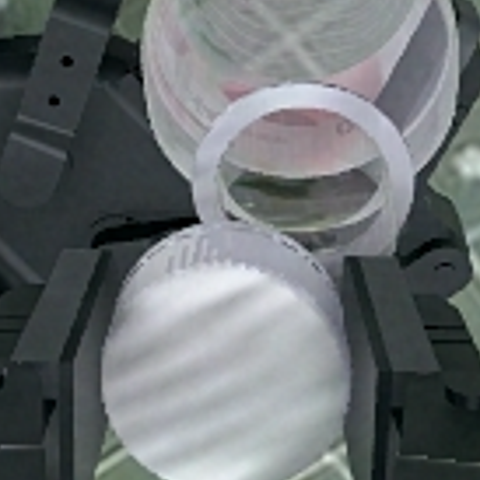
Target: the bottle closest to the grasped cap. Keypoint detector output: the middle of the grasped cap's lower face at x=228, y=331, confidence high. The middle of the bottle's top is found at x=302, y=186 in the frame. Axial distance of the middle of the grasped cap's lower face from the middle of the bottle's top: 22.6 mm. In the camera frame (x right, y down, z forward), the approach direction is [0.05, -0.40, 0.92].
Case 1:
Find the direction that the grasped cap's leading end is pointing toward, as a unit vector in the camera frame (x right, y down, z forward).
[0.03, -0.20, 0.98]

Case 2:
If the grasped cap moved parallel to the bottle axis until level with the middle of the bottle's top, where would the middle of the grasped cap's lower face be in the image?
x=234, y=245

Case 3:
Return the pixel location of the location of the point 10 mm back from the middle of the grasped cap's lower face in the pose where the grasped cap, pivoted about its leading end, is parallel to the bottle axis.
x=225, y=377

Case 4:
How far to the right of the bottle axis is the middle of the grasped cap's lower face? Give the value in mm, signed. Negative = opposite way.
-10.1

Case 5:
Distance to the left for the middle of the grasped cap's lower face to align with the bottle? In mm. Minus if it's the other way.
-10.1

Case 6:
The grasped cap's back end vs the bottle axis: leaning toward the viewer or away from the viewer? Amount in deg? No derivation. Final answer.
12° toward

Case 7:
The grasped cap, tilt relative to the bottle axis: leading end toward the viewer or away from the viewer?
away

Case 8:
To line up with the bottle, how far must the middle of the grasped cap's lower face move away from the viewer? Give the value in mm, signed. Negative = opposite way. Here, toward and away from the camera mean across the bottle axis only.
-10.4

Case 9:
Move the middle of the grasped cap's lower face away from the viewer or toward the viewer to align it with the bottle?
toward
